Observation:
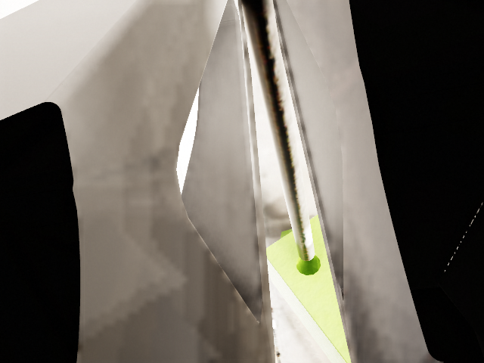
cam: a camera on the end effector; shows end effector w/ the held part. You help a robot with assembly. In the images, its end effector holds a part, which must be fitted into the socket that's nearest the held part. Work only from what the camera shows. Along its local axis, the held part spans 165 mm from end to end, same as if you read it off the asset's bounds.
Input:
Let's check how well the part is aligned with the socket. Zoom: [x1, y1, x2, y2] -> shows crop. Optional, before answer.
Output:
[240, 200, 340, 300]
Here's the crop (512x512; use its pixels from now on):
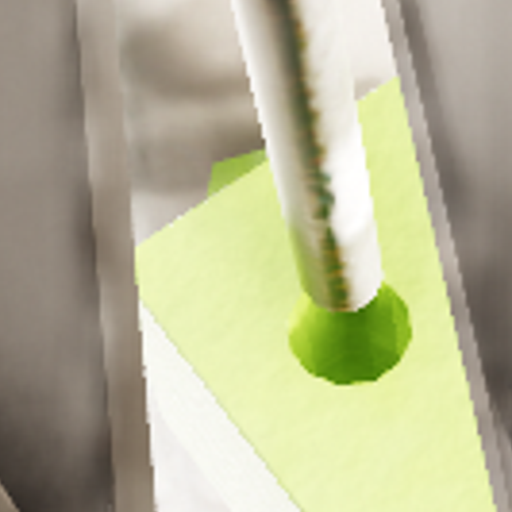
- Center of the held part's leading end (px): (340, 273)
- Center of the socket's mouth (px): (349, 328)
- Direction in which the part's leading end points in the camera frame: [0.20, 0.52, 0.83]
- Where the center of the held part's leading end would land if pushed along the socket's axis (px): (344, 292)

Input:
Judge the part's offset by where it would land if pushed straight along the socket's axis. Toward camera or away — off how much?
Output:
3.4 mm away from the camera.

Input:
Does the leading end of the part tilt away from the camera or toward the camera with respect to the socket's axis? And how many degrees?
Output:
Away, 5.8°
